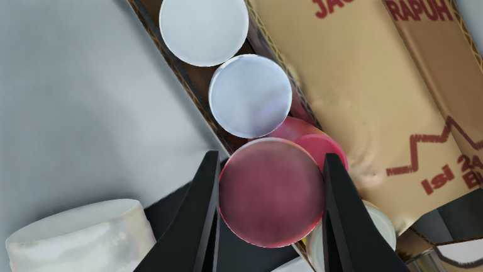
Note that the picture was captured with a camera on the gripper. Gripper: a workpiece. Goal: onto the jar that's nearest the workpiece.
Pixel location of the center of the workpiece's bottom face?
(271, 189)
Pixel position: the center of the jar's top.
(311, 172)
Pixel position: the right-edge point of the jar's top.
(348, 170)
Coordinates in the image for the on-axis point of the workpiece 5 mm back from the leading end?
(271, 192)
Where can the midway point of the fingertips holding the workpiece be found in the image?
(271, 163)
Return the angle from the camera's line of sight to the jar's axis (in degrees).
24°
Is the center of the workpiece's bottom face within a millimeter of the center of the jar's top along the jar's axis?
no
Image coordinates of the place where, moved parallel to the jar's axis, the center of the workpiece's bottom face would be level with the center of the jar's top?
(261, 176)
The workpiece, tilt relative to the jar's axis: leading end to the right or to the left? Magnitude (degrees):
right, 14°
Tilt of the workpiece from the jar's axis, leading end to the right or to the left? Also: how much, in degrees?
right, 14°
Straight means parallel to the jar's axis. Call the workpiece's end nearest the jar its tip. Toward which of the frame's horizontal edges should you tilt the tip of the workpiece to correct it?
Toward the top edge
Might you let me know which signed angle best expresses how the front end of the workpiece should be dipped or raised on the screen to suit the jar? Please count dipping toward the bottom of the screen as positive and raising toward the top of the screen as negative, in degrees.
-7°
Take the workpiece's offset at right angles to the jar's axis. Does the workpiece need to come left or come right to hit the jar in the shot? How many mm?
Right, 16.5 mm
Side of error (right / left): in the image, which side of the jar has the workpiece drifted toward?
Left
